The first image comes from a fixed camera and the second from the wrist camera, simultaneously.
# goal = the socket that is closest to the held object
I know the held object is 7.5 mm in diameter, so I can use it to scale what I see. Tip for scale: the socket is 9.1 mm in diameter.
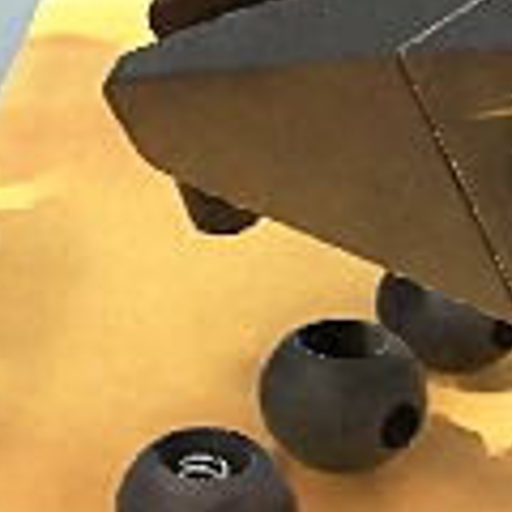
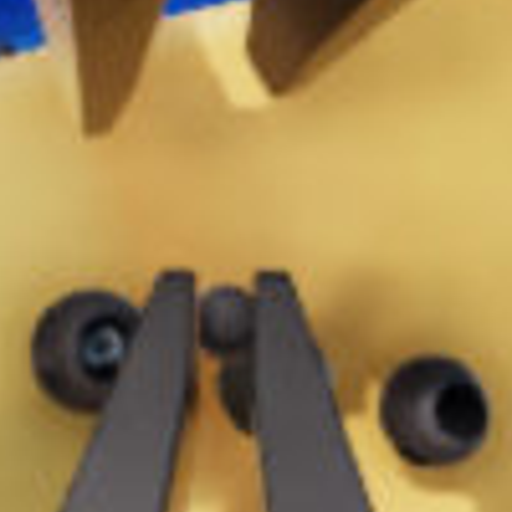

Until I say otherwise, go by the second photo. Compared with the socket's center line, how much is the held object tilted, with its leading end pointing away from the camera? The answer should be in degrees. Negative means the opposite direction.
23

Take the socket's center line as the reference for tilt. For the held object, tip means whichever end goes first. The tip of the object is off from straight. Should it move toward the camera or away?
toward

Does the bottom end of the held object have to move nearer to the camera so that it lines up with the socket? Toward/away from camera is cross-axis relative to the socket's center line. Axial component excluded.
Yes

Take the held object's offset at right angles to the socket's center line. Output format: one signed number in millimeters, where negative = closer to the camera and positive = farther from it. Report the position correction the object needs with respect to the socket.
-9
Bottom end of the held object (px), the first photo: [230, 210]
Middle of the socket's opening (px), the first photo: [205, 452]
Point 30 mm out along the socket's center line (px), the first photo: [198, 168]
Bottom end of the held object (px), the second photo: [229, 334]
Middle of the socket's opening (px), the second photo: [108, 347]
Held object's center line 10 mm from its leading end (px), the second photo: [227, 320]
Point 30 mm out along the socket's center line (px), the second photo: [187, 332]
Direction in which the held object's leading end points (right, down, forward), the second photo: [0.02, 0.36, 0.93]
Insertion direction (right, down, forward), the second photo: [-0.40, 0.24, 0.88]
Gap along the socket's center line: 22 mm
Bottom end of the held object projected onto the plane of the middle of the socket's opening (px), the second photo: [166, 345]
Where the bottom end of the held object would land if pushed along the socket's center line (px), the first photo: [233, 412]

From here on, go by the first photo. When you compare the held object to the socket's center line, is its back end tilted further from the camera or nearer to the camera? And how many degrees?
Nearer, 21 degrees

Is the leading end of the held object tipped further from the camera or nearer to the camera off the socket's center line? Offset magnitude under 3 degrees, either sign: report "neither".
Further
